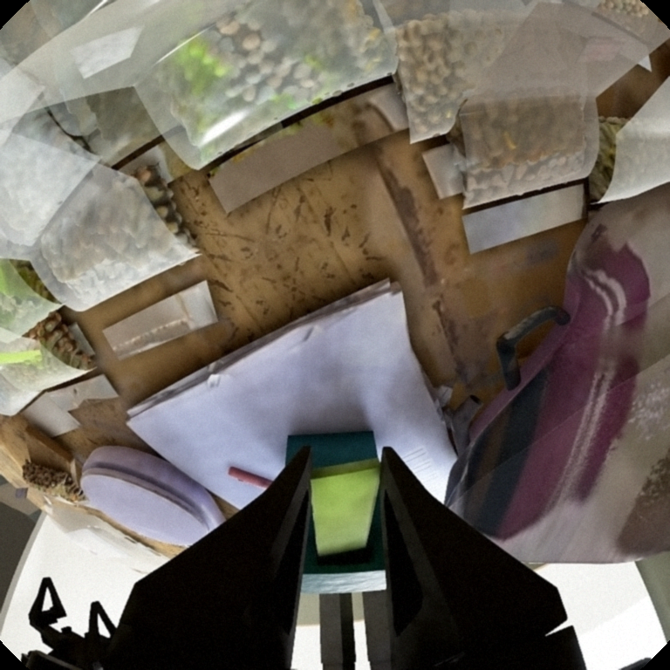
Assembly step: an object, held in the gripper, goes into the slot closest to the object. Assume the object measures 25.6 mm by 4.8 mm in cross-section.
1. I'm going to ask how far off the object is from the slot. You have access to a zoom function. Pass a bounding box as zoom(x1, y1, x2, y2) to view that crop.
zoom(270, 410, 430, 570)
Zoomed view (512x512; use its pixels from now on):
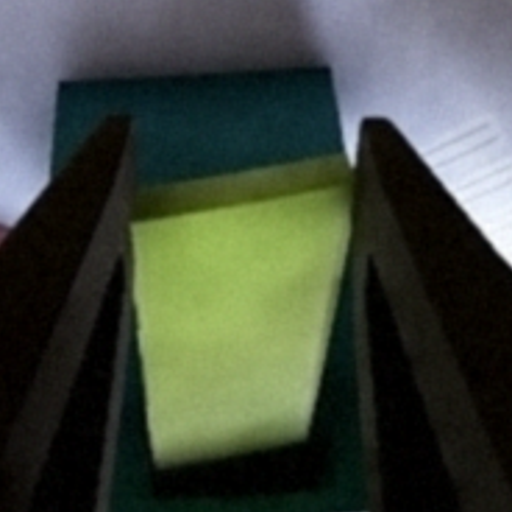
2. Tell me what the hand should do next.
Twist the object 10° clockwise, as seen from its tail end. Move the object 0.44 cm to the near side. Then slide it straight in.
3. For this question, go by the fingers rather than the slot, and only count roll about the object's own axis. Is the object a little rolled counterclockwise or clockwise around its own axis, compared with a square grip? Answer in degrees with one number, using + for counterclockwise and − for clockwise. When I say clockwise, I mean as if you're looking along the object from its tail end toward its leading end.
+14
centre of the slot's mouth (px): (239, 468)
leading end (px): (229, 443)
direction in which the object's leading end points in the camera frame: [0.00, 0.87, 0.49]
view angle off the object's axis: 22°
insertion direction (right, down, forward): [0.01, 0.87, 0.50]
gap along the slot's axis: 0.08 cm
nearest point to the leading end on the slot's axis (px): (239, 466)
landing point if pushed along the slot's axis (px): (229, 445)
